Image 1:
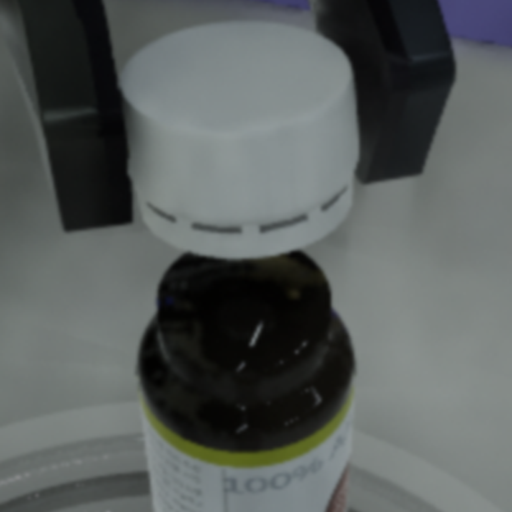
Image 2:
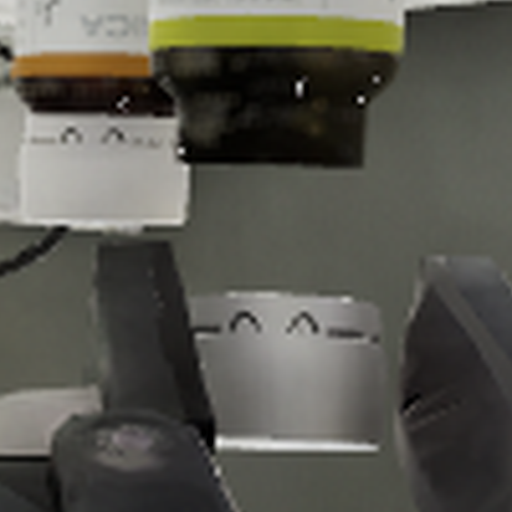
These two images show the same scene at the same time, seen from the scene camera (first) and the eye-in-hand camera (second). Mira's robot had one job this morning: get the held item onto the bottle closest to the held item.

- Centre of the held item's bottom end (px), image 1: (247, 198)
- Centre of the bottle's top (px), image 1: (244, 297)
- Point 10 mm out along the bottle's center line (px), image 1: (242, 227)
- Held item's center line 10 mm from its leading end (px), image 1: (239, 105)
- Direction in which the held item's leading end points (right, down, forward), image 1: [0.00, 0.75, 0.66]
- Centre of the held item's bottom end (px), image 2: (271, 305)
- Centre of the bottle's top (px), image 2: (269, 165)
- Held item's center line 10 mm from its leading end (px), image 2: (269, 408)
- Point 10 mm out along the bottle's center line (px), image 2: (266, 268)
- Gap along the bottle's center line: 13.6 mm
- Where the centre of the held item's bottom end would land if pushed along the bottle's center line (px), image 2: (276, 165)
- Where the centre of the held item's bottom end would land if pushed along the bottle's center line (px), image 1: (249, 294)
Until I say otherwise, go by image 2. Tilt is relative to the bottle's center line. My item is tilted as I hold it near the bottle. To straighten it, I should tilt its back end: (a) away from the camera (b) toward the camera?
a
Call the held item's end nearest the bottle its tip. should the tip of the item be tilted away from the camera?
no
